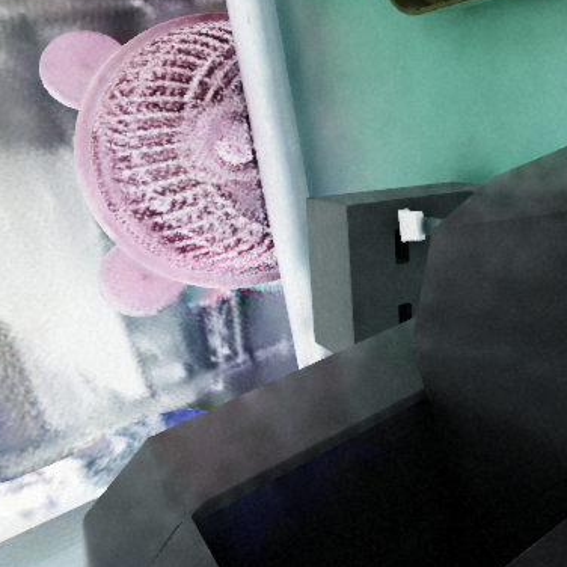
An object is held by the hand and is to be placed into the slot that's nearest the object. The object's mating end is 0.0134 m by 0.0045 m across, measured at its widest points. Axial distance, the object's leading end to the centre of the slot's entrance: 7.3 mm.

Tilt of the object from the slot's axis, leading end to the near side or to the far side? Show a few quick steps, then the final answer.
Leading end at (402, 225)
20 mm back along its center line: (428, 222)
If it were straight, that would be at (428, 231)
The difference has a component of 2.5 px to the near side
At about 2.13 px/mm, that's 2.5 / 2.13 = 1.2 mm
Its back end leans asin(1.2 / 20) = 3° that way, so its leading end points to the far side
Answer: Far side
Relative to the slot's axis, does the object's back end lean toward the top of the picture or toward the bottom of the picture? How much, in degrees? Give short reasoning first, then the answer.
Leading end at (402, 225)
20 mm back along its center line: (428, 222)
If it were straight, that would be at (428, 231)
The difference has a component of 8.5 px toward the top of the picture
At about 2.55 px/mm, that's 8.5 / 2.55 = 3.3 mm
Its back end leans asin(3.3 / 20) = 9° that way, so its leading end points toward the bottom of the picture
Answer: Up, 9°
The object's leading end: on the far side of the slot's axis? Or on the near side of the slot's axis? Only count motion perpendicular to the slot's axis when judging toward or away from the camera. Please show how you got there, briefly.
Leading end at (402, 225), slot at (402, 245)
Gap along the axis ≈ 7.3 mm
Pushed straight in, it lands at (394, 223)
Its miss has a component of 13.2 px to the near side
Scale that way ≈ 2.02 px/mm
Offset = 13.2 / 2.02 = 6.5 mm
Answer: Near side
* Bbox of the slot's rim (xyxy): [394, 226, 409, 265]
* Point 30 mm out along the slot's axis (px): (440, 255)
